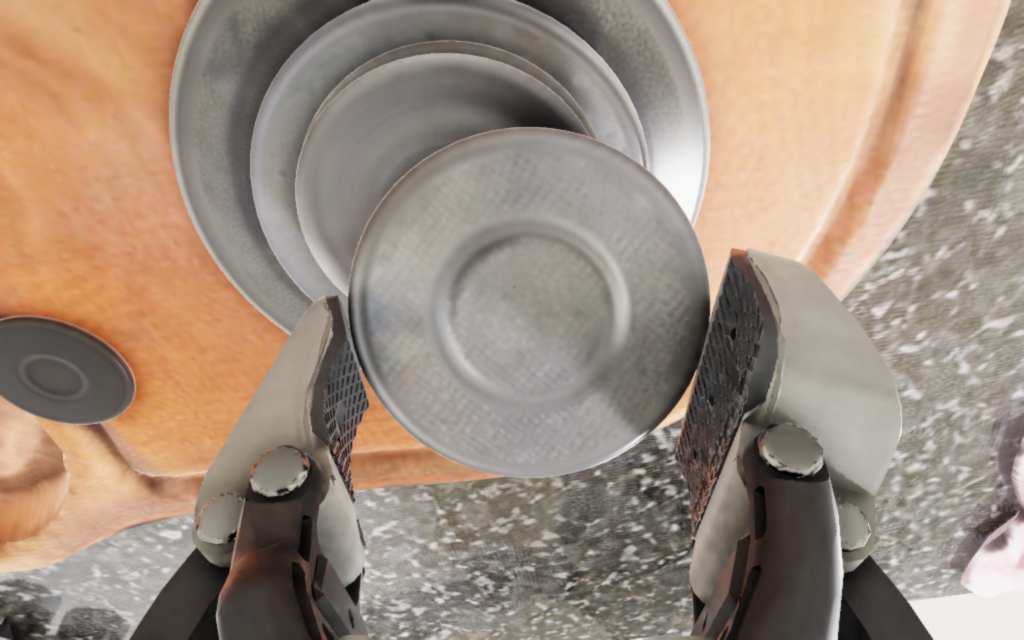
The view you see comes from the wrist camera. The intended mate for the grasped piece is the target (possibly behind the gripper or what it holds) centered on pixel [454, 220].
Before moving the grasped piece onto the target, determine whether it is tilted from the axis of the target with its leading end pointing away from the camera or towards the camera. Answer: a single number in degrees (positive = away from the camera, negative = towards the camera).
22

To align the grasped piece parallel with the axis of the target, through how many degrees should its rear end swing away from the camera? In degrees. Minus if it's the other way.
22

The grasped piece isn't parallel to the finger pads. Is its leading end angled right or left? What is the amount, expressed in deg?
0°

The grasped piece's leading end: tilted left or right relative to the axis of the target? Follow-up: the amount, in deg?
4° right

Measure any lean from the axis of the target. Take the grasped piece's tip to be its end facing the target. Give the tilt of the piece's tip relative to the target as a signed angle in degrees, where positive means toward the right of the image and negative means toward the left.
+4°

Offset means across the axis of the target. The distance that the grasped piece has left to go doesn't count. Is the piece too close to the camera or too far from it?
Too far
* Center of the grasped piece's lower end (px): (527, 314)
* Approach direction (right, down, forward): [-0.04, -0.61, 0.79]
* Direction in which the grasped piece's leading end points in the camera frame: [0.03, -0.28, 0.96]
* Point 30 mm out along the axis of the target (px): (449, 291)

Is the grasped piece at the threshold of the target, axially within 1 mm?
No
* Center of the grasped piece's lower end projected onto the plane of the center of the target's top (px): (519, 239)
